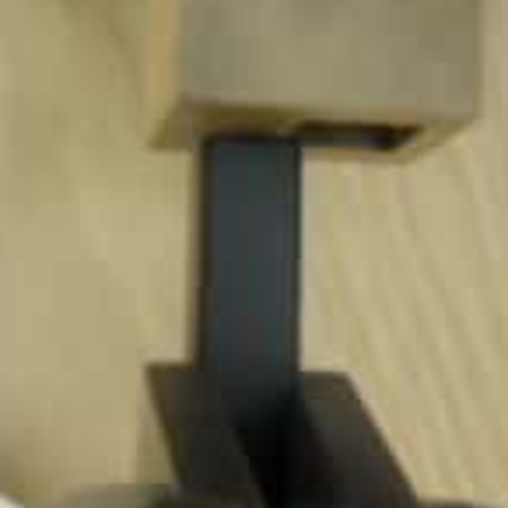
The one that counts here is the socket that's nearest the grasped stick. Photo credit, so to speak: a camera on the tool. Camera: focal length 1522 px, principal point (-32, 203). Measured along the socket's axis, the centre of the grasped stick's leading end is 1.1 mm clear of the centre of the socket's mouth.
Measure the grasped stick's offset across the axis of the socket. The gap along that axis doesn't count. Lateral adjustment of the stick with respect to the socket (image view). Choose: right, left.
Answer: Right

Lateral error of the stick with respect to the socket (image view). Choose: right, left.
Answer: Left

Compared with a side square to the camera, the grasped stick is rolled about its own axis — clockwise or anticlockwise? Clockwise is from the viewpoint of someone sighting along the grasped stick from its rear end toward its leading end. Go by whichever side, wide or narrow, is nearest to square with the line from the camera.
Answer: Clockwise
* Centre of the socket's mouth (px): (350, 136)
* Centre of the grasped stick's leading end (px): (245, 144)
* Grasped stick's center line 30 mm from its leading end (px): (240, 407)
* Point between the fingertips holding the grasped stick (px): (237, 446)
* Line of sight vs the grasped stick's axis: 77.3°
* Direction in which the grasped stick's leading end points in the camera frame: [0.05, -0.98, 0.18]
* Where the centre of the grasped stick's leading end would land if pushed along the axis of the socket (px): (245, 135)
